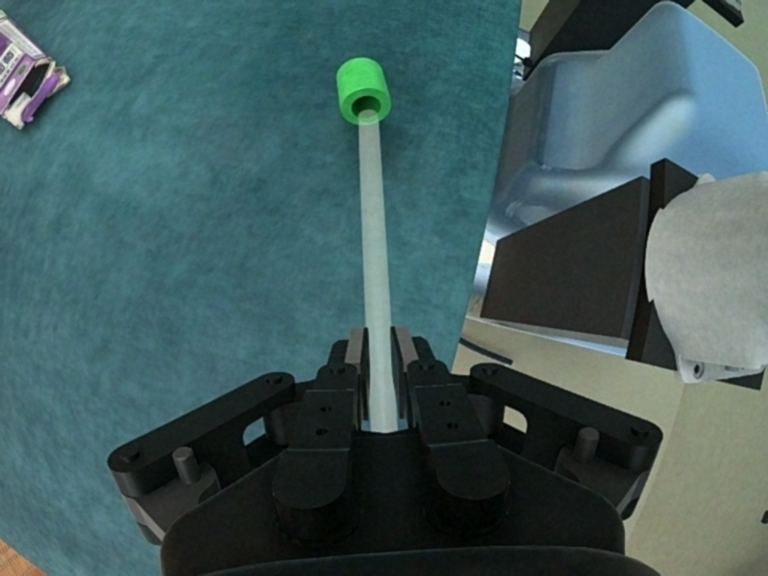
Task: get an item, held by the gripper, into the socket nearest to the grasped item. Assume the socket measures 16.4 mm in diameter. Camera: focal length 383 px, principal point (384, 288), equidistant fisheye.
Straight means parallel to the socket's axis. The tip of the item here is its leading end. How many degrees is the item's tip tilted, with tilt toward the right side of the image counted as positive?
6°

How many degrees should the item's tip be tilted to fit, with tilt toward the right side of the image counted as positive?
-6°

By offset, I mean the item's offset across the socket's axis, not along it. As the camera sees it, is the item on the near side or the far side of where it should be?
the far side

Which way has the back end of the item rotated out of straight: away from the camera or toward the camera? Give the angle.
Away from the camera, 5°

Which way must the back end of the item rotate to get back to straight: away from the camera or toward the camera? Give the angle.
Toward the camera, 5°
